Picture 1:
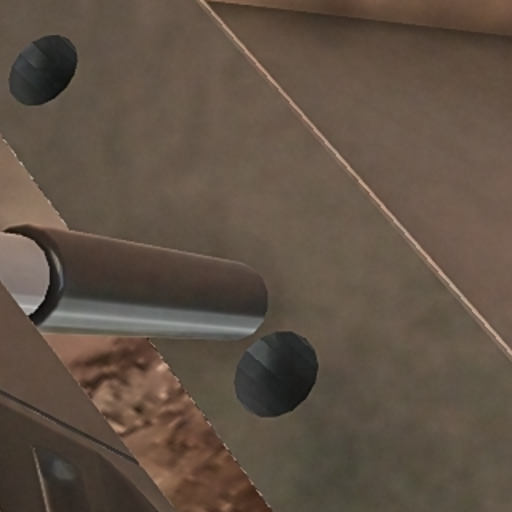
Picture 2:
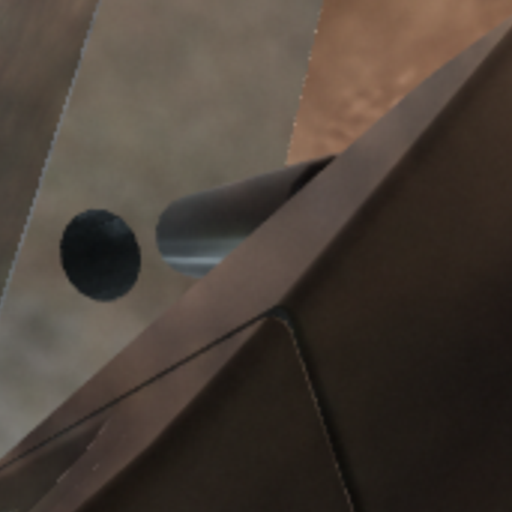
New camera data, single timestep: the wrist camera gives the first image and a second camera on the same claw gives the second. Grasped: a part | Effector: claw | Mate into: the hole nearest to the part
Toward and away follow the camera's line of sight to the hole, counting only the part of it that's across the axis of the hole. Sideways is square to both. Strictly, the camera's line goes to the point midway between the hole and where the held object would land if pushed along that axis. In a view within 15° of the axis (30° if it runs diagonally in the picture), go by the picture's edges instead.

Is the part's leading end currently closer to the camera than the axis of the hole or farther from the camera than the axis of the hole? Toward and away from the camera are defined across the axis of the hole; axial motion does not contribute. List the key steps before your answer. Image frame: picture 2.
Picture 2: leading end at (191,236), hole at (101,254)
Picture 1: leading end at (239,301), hole at (275,374)
Let g be the gap along the axis, d the offset away from picture 2's camera, and s the offset downward in picture 2
s ≈ 1.1 mm
In picture 2 it looks 9.5 mm out along the axis: 0.52 g + 0.85 d - 0.01 s = 9.5
In picture 1 it looks -3.3 mm across the axis (down is positive): -0.87 d - 0.5 s = -3.3
Solving: g = 13.1 mm, d = 3.2 mm
=> Farther

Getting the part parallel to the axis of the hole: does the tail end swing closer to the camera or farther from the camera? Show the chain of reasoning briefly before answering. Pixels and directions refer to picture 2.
Leading end at (191,236)
10 mm back along its center line: (219,233)
If it were straight, that would be at (248,217)
The difference has a component of 28.8 px closer to the camera
At about 8.26 px/mm, that's 28.8 / 8.26 = 3.5 mm
Its tail end leans asin(3.5 / 10) = 20° that way, so its leading end points farther from the camera
=> Farther

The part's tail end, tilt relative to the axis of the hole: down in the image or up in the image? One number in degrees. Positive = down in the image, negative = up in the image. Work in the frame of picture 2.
3
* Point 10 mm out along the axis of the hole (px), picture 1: (235,339)
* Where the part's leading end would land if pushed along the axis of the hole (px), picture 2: (127,256)
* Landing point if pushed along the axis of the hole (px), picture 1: (291,348)
